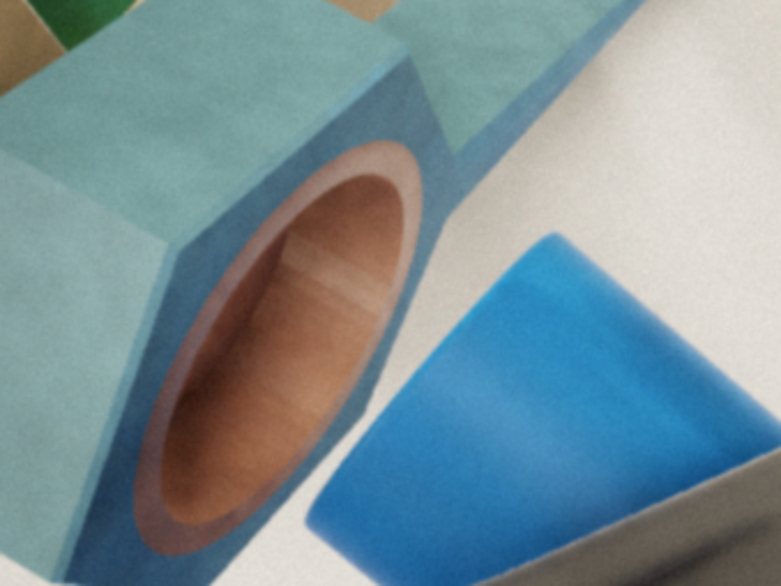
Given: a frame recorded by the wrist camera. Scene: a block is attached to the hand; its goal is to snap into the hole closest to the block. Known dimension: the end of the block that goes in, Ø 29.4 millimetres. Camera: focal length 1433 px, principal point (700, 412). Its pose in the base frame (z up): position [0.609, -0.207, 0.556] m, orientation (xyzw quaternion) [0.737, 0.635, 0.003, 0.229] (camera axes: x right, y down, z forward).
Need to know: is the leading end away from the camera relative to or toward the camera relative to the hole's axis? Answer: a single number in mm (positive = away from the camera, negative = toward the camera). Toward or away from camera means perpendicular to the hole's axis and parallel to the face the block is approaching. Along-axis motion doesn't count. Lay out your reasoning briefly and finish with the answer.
Leading end at (430, 374), hole at (292, 351)
Gap along the axis ≈ 11.1 mm
Pushed straight in, it lands at (308, 305)
Its miss has a component of 10.1 px toward the camera
Scale that way ≈ 4.64 px/mm
Offset = 10.1 / 4.64 = 2.2 mm
Answer: -2.2
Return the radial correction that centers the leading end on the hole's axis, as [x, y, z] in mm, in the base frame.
[3.5, -2.6, 0.1]
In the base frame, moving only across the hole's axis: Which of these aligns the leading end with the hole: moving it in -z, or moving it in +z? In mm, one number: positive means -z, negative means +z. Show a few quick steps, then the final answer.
Move down in the image ≈ 3.7 mm, along [0.69, -0.51, 0.52]
Move away from the camera ≈ 2.2 mm, along [0.41, -0.31, -0.86]
z: 3.7 × 0.52 + 2.2 × -0.86 = 0.0 mm
Answer: 0.0
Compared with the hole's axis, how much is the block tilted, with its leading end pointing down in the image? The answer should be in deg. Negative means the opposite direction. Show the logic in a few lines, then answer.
Leading end at (430, 374)
10 mm back along its center line: (530, 458)
If it were straight, that would be at (542, 438)
The difference has a component of 22.8 px down in the image
At about 13.09 px/mm, that's 22.8 / 13.09 = 1.7 mm
Its tail end leans asin(1.7 / 10) = 10° that way, so its leading end points up in the image
Answer: -10
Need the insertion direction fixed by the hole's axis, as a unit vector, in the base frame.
[-0.59, -0.80, 0.00]
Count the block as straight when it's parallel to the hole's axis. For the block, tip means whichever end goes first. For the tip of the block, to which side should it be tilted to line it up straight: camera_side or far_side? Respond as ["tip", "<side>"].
["tip", "far_side"]
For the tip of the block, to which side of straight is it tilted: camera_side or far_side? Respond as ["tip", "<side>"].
["tip", "camera_side"]
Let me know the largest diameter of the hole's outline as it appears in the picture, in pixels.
402 px
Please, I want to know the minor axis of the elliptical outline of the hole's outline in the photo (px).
144 px
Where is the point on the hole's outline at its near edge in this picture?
(218, 314)
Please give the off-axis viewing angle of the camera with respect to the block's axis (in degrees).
86°
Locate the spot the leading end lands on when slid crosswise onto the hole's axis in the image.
(412, 420)
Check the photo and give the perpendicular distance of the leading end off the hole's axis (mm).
4.3 mm
